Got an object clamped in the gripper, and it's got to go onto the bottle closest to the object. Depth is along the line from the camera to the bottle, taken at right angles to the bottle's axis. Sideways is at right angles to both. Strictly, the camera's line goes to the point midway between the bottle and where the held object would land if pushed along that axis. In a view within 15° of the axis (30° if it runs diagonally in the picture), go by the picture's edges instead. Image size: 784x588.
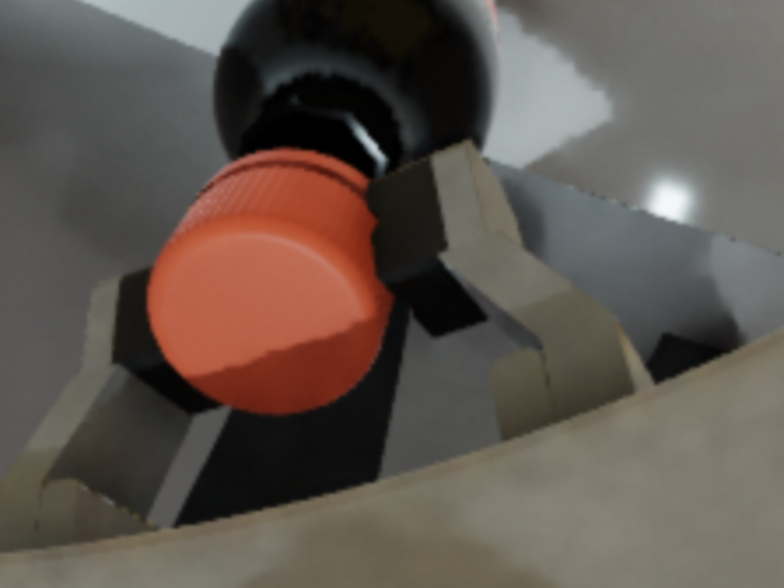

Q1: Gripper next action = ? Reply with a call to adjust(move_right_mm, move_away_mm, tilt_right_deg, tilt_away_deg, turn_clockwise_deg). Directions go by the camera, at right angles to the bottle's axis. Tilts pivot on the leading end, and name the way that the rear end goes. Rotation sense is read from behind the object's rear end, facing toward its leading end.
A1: adjust(-2.8, -2.6, -1, -3, 0)
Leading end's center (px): (294, 248)
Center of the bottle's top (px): (310, 176)
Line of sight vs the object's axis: 29.0°
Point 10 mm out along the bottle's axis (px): (298, 197)
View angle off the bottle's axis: 21.4°
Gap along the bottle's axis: 20.8 mm
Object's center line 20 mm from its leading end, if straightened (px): (263, 311)
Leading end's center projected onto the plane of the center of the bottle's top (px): (319, 197)
